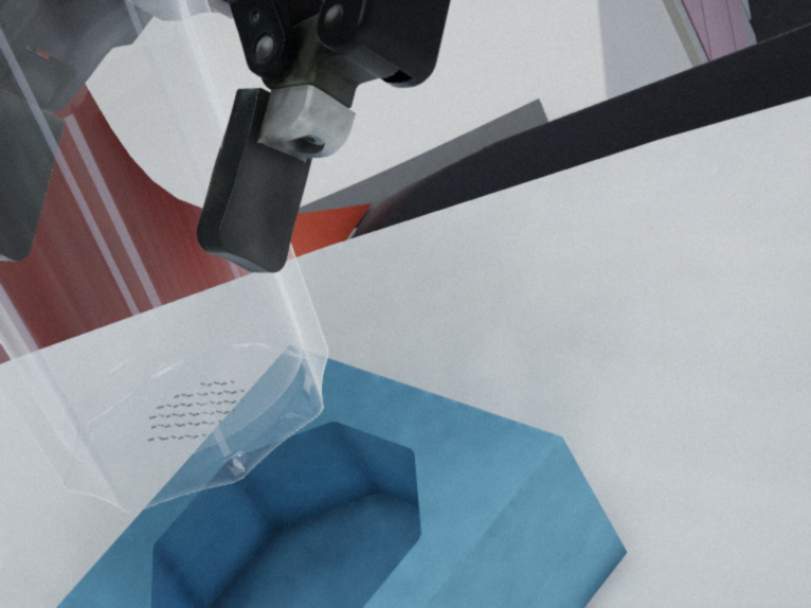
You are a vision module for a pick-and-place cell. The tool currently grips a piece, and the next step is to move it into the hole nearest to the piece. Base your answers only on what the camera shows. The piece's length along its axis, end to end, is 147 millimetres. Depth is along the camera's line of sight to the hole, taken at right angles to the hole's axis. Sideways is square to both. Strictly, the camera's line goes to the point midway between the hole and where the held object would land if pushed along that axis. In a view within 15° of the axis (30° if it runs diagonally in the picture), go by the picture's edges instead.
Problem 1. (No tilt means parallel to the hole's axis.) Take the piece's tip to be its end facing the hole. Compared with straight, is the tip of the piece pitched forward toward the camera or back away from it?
The tip is pitched forward toward the camera.
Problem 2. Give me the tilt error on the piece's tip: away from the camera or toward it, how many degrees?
Toward the camera, 8°
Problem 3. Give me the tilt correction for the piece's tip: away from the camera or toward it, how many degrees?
Away from the camera, 8°
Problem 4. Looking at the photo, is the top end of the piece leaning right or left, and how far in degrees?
Right, 8°
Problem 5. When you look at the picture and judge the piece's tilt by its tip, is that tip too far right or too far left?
The tip is too far left.
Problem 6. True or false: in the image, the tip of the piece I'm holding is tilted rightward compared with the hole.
False
